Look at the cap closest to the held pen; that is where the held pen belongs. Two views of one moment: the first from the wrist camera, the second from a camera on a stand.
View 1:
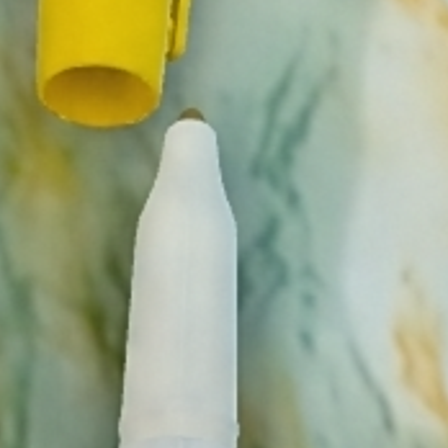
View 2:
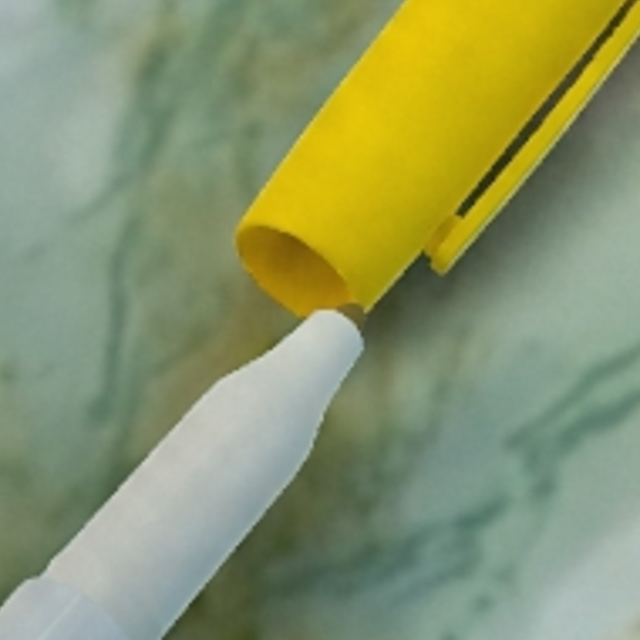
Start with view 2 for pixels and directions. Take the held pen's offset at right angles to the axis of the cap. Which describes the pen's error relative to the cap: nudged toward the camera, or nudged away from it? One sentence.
It's nudged toward the camera.
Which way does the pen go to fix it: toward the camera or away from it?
Away from the camera, 6.9 mm.
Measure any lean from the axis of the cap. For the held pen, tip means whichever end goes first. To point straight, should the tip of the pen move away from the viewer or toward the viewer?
toward
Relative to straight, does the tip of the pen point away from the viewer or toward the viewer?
away
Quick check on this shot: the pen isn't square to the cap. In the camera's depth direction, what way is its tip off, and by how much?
Away from the camera, 3°
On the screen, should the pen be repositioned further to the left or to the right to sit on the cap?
It should be repositioned further to the left.
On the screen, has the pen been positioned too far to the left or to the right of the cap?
It has been positioned too far to the right.
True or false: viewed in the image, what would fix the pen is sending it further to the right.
False
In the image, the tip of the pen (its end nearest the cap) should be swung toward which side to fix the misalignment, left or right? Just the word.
left
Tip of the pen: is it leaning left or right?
Right.
